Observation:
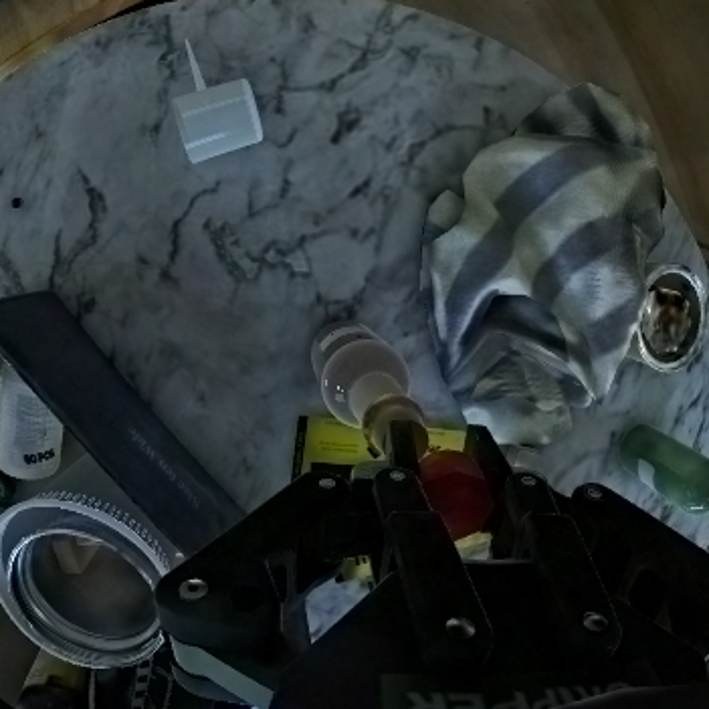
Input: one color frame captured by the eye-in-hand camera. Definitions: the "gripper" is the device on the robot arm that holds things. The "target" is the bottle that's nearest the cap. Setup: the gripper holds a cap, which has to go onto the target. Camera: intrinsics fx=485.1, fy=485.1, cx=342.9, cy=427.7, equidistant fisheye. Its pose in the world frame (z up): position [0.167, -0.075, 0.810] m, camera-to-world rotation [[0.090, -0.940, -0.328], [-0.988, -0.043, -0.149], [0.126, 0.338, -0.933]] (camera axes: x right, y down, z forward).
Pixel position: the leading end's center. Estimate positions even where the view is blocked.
x=445, y=483
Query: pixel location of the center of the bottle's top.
x=406, y=443
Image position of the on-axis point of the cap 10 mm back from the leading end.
x=451, y=500
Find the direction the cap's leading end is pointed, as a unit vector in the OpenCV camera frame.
[0.01, -0.38, 0.92]
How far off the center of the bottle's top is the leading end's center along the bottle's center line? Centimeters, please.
3.4 cm
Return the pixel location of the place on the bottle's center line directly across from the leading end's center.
x=432, y=483
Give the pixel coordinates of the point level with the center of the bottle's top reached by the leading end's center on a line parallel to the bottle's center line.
x=417, y=444
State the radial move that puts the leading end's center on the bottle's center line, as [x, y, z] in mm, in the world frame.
[0.0, 4.5, 0.0]
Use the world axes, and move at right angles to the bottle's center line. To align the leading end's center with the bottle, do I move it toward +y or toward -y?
+y
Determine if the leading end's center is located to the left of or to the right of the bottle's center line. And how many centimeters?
right, 0.5 cm
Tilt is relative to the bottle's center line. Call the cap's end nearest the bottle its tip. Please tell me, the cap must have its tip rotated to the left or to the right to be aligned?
To the left.
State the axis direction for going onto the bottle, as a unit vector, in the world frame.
[0.00, 0.00, -1.00]
